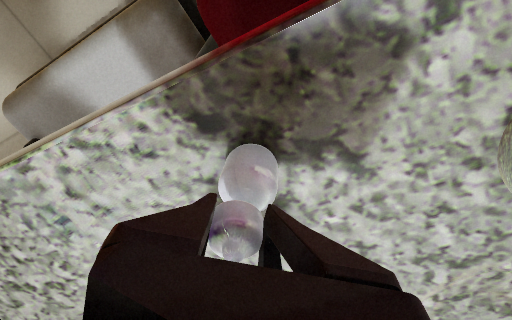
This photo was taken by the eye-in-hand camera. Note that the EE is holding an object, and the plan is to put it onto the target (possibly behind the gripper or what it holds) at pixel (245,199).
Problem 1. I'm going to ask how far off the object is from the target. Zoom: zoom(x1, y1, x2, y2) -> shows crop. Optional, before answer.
zoom(160, 120, 340, 300)
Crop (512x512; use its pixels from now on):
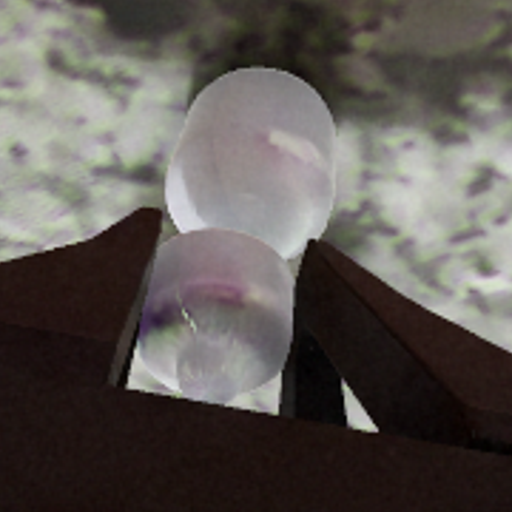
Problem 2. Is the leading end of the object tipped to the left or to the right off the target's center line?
left
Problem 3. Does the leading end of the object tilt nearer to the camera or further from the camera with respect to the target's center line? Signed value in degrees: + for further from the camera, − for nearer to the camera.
0
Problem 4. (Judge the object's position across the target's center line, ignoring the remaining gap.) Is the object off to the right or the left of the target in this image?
The left
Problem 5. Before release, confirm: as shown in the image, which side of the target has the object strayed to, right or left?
Left
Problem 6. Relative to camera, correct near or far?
Far
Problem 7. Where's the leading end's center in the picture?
[218, 283]
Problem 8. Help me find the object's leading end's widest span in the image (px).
154 px
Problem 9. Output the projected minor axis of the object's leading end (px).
113 px
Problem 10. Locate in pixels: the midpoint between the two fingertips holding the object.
[225, 261]
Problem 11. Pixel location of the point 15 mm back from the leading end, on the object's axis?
[211, 358]
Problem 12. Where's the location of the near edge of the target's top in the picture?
[250, 187]
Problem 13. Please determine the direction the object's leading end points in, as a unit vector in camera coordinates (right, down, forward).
[0.02, -0.57, 0.82]
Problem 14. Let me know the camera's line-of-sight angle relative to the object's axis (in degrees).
43°
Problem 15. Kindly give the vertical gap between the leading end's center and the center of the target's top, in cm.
2.25 cm
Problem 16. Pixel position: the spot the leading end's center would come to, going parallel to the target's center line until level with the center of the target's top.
[237, 192]
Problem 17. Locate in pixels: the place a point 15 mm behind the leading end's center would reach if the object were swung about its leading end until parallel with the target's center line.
[203, 356]
